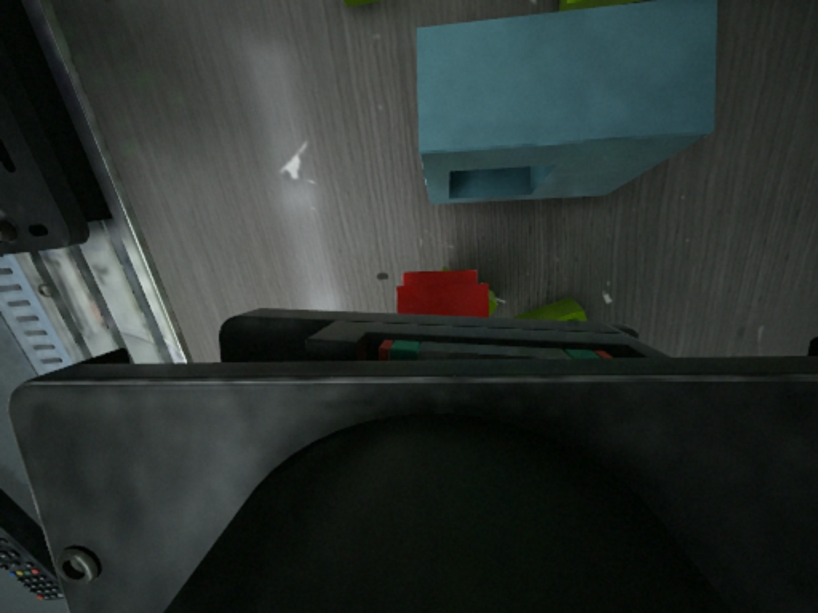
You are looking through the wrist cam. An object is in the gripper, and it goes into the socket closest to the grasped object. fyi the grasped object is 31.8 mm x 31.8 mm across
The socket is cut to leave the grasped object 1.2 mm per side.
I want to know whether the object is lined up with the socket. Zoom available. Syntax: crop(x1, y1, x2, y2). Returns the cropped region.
crop(240, 40, 620, 420)
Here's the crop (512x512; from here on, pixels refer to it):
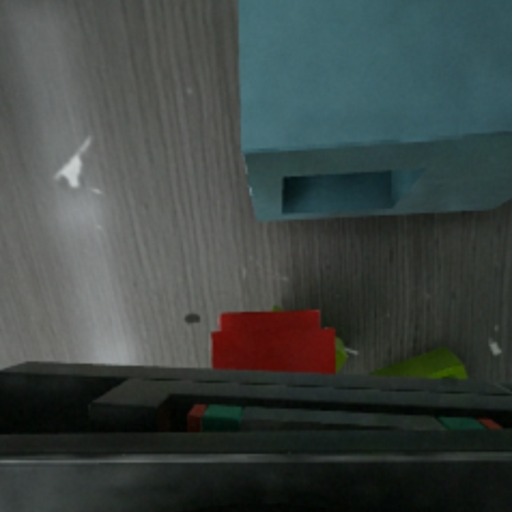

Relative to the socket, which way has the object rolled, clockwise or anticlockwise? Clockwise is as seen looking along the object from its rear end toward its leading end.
clockwise

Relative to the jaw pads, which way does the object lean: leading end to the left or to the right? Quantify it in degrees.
0°

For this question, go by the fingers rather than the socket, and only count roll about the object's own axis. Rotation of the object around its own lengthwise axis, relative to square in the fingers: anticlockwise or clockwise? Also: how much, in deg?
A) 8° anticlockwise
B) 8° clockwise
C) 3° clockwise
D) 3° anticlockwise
B

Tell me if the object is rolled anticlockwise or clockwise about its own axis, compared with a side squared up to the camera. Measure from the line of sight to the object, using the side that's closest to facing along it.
clockwise

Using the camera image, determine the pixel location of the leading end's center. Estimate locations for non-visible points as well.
[265, 313]

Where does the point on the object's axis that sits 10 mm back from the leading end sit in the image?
[266, 348]

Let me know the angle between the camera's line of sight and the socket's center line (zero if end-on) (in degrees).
73

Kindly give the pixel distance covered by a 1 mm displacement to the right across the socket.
3.7

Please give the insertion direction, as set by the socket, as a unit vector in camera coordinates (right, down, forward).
[-0.02, -1.00, -0.05]

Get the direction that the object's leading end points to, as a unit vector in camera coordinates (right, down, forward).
[-0.03, -1.00, -0.05]

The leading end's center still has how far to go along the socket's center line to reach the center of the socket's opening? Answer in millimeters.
32.7 mm

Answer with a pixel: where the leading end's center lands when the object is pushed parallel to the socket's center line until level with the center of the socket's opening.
[263, 198]

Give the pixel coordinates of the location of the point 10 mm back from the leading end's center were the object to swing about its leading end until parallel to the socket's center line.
[265, 348]
